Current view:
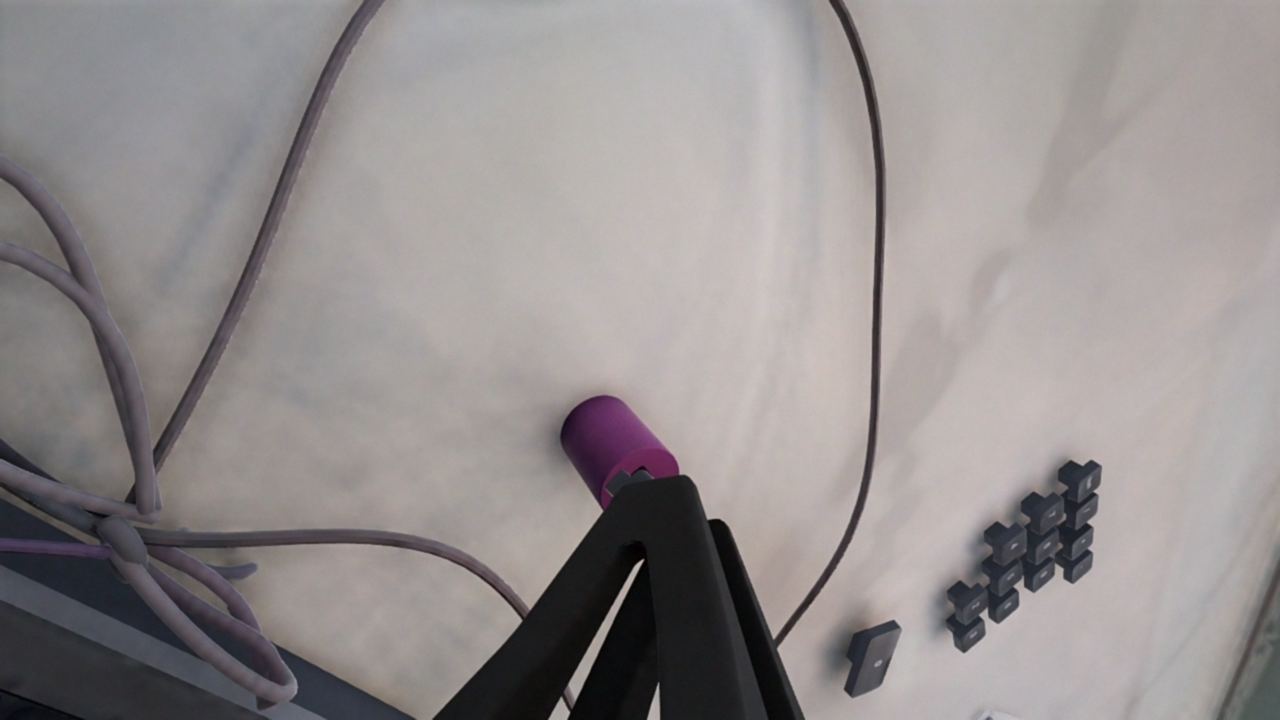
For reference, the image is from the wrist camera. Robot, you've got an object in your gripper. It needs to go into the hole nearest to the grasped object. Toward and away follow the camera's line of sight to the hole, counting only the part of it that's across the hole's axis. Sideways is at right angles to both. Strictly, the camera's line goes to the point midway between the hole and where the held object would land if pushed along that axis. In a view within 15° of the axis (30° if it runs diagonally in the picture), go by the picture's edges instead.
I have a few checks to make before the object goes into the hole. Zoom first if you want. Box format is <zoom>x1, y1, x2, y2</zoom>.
<zoom>490, 370, 690, 570</zoom>
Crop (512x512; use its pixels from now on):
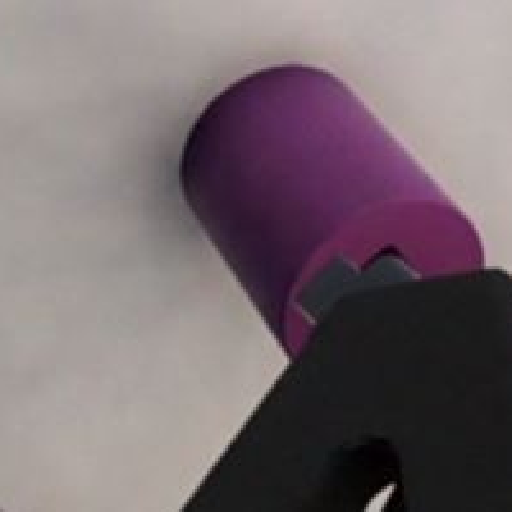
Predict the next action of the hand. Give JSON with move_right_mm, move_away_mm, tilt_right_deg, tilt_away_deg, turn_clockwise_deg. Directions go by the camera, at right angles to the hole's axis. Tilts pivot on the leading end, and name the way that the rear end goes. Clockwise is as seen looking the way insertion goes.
{"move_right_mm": 3.4, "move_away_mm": 9.0, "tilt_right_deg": -9, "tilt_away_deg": 1, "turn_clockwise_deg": 1}
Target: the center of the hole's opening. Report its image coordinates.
[387, 298]
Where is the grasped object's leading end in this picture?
[340, 303]
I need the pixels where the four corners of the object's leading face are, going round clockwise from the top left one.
[337, 249], [388, 306], [342, 355], [289, 299]
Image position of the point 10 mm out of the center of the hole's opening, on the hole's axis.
[439, 364]
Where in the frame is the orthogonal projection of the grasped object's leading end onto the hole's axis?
[419, 338]
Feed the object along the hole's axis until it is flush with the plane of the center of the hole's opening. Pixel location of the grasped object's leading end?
[309, 262]
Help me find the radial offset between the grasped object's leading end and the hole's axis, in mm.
9.6 mm
